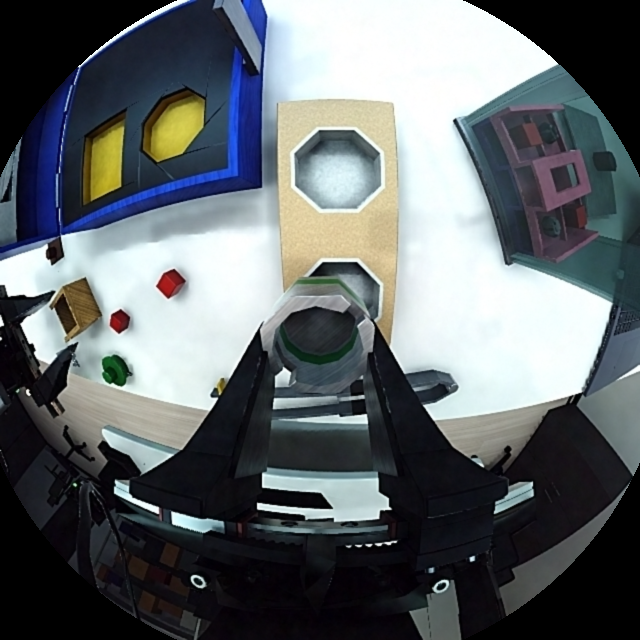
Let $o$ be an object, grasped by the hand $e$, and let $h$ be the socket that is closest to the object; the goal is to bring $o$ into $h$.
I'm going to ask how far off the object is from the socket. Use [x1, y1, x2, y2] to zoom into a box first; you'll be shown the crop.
[180, 170, 380, 370]
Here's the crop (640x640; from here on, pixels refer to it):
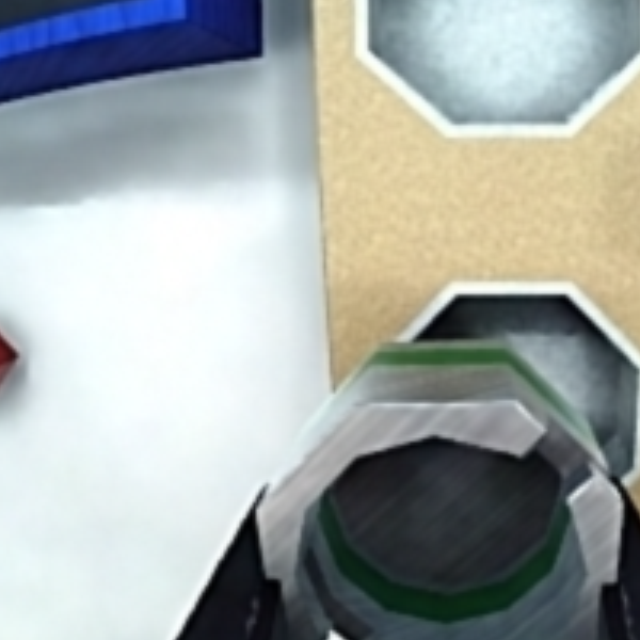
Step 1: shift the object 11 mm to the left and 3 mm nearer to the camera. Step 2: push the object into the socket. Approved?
No. That move goes the wrong way. Move the object 11 mm to the right and 3 mm nearer to the camera. Then slide it straight in.
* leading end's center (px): (446,476)
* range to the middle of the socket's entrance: 13.2 cm
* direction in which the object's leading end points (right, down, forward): [0.02, -0.39, 0.92]
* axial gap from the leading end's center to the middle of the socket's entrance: 18 mm
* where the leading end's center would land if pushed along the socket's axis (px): (450,436)
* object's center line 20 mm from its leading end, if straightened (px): (440,536)
